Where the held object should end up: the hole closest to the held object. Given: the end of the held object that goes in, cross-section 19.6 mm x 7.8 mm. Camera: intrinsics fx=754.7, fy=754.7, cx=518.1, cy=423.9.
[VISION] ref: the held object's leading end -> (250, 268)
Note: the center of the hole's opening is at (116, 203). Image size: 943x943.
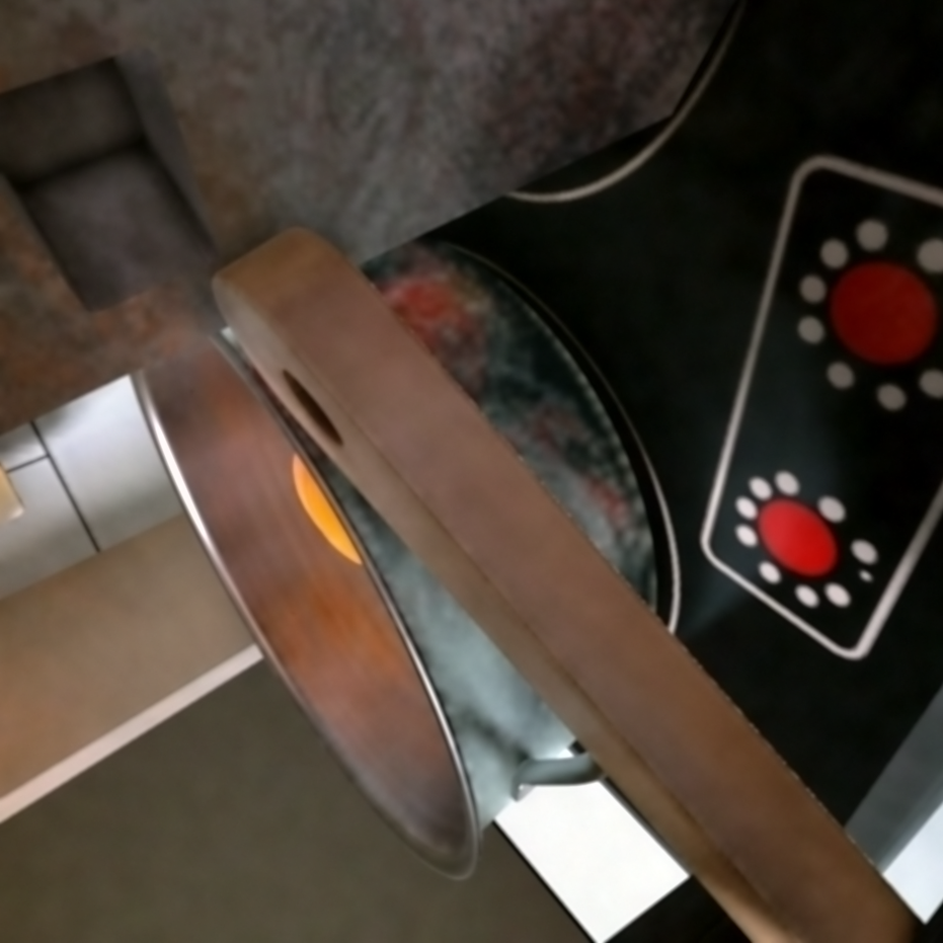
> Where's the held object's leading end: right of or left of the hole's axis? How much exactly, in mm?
5.6 mm right

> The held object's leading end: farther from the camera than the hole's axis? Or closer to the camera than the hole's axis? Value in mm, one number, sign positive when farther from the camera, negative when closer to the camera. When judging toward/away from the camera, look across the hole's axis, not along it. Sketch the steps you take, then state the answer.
Leading end at (250, 268), hole at (116, 203)
Gap along the axis ≈ 1.9 mm
Pushed straight in, it lands at (238, 250)
Its miss has a component of 96.1 px farther from the camera
Scale that way ≈ 7.97 px/mm
Offset = 96.1 / 7.97 = 12.1 mm
Answer: 12.1

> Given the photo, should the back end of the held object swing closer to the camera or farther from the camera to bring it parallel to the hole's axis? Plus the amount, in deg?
3 deg closer

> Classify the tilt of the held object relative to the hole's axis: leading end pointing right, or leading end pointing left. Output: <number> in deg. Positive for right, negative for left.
-8
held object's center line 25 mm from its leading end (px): (447, 494)
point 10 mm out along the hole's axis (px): (190, 322)
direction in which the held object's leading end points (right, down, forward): [-0.66, -0.75, 0.08]
